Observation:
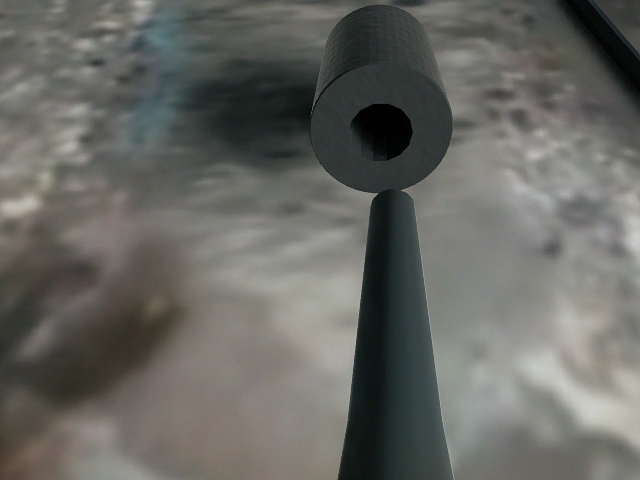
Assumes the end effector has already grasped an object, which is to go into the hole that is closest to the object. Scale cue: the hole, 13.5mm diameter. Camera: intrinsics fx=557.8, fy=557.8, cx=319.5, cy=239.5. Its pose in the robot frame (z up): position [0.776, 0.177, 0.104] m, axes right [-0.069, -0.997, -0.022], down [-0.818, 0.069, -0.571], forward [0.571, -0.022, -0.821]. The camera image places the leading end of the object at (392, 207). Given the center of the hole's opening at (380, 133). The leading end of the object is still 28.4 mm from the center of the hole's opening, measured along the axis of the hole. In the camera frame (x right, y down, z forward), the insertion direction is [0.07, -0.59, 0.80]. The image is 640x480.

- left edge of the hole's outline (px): (348, 135)
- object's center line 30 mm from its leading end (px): (394, 343)
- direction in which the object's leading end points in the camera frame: [0.09, -0.64, 0.76]
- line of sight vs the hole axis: 25°
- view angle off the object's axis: 36°
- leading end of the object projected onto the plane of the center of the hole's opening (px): (387, 134)
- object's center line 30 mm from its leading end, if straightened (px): (401, 333)

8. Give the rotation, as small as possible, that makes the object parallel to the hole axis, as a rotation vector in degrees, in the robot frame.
[1, 4, 1]

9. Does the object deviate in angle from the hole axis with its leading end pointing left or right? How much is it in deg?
right, 2°

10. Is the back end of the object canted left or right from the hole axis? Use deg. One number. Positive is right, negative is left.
-2

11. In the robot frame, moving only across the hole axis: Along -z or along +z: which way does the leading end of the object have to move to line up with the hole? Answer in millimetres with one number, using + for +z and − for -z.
0.3

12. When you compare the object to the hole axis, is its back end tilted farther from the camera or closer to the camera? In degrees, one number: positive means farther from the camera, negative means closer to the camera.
4

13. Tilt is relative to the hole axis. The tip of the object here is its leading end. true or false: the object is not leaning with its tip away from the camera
true

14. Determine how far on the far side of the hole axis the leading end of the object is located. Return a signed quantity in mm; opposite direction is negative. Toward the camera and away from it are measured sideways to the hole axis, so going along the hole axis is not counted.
0.5

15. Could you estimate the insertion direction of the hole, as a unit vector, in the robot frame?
[0.94, -0.13, -0.32]
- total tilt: 4°
